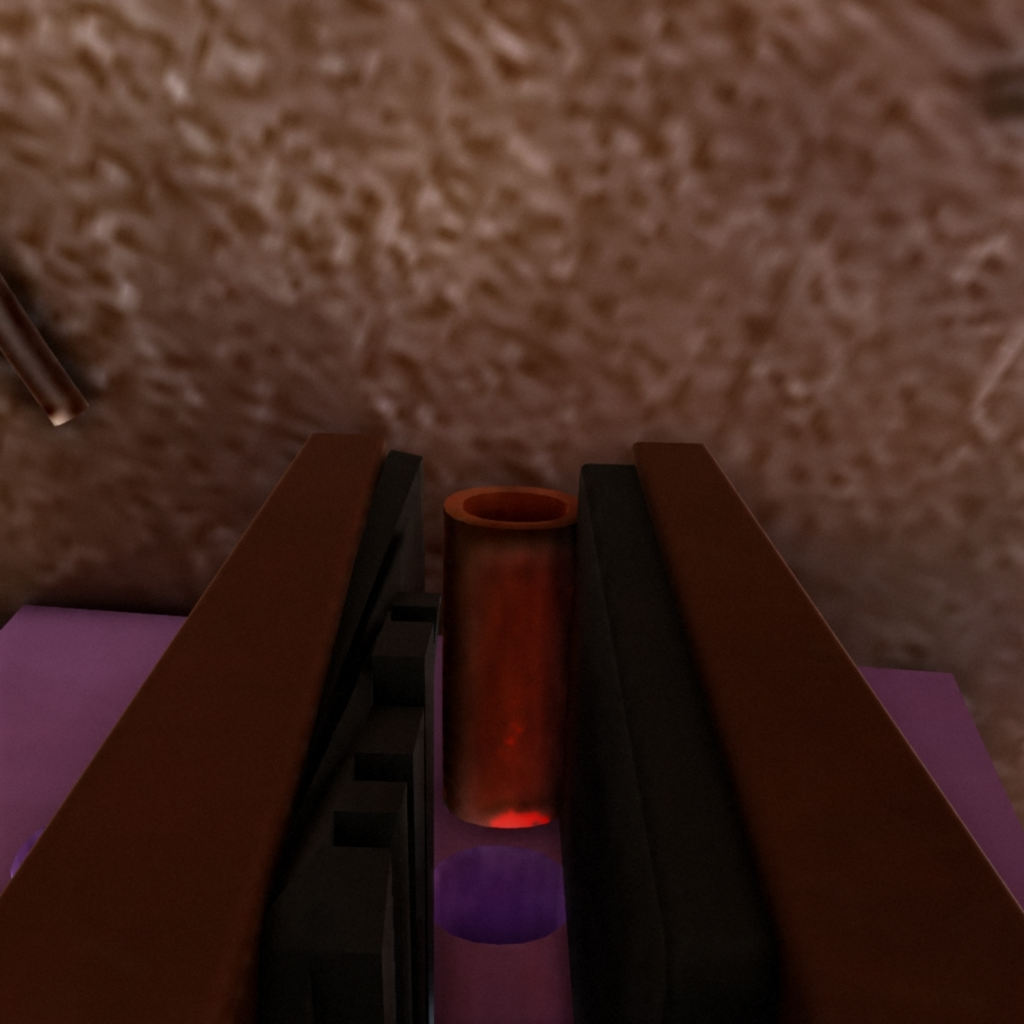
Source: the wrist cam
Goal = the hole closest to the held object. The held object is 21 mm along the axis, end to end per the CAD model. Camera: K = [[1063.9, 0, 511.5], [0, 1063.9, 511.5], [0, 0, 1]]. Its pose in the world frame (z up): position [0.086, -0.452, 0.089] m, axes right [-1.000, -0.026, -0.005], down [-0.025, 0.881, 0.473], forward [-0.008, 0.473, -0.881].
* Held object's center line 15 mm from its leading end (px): [512, 591]
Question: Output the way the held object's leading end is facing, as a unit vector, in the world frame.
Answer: [0.00, 0.99, 0.12]
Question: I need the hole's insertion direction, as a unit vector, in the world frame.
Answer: [0.00, 1.00, 0.00]
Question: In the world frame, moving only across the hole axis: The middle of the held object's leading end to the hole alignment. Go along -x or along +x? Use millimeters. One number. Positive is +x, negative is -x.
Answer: +0.3
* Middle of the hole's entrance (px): [499, 892]
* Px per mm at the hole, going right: 14.1
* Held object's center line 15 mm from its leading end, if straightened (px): [512, 606]
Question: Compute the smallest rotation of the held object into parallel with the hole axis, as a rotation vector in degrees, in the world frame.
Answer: [-7, 0, 0]
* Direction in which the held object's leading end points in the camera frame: [-0.03, 0.93, 0.37]
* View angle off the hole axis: 42°
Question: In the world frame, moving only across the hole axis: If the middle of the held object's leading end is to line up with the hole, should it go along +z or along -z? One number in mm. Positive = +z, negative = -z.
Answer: -0.1
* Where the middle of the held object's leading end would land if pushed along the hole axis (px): [503, 893]
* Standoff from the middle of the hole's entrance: 9.3 mm
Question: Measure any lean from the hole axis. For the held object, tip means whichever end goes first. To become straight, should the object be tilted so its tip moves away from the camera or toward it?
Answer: It should be tilted so its tip moves away from the camera.
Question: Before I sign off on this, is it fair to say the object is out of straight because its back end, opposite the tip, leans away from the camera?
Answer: Yes
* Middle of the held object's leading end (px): [506, 794]
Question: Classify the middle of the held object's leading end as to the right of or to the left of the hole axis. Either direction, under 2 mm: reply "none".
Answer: none
